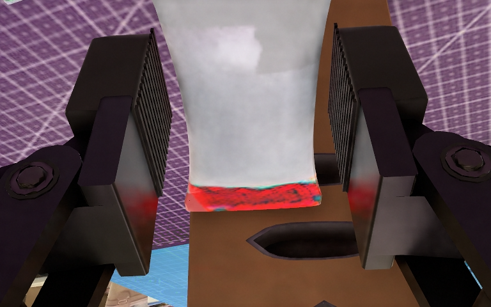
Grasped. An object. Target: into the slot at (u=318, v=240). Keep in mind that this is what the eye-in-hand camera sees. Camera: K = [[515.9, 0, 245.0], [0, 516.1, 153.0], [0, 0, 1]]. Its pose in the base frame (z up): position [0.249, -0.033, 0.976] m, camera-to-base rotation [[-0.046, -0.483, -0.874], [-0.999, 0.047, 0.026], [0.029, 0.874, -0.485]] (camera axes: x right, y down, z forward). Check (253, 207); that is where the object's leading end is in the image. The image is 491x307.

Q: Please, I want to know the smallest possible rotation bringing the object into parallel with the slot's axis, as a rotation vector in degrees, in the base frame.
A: [0, -10, -1]

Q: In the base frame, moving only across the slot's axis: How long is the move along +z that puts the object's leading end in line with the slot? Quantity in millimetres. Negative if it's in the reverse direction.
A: 0

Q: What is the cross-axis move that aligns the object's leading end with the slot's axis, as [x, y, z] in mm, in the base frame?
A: [-0.3, -15.6, -0.3]

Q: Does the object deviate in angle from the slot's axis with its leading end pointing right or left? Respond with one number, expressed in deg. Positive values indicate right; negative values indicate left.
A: 3

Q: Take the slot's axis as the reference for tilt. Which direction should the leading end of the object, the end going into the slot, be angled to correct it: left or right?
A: left

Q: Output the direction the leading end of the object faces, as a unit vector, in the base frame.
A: [-0.98, 0.01, 0.18]

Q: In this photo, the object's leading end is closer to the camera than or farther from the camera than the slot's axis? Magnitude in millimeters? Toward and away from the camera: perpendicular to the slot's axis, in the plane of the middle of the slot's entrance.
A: closer, 3 mm

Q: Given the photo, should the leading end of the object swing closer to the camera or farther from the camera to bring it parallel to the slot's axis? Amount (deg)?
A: farther, 10°

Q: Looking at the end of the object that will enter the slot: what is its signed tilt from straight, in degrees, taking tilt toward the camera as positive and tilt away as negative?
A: 10°

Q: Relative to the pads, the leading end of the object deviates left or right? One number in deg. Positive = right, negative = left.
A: 0

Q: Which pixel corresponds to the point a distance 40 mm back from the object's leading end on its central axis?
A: (244, 56)

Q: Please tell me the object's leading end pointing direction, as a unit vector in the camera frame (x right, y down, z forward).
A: [0.04, 0.63, 0.77]

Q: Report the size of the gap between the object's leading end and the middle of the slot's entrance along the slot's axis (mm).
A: 22 mm

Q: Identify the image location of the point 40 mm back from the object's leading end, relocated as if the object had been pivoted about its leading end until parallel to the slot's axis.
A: (249, 93)
